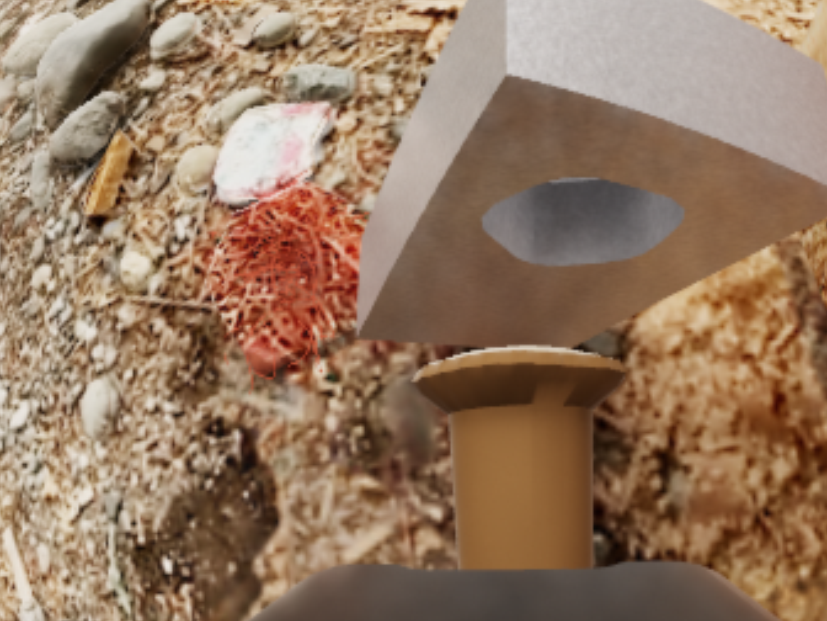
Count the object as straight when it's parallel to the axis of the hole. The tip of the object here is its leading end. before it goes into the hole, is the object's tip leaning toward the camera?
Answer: yes
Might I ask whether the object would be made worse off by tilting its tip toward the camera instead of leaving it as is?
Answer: Yes
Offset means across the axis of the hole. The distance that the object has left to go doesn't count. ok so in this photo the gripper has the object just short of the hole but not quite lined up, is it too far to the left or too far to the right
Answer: too far to the left
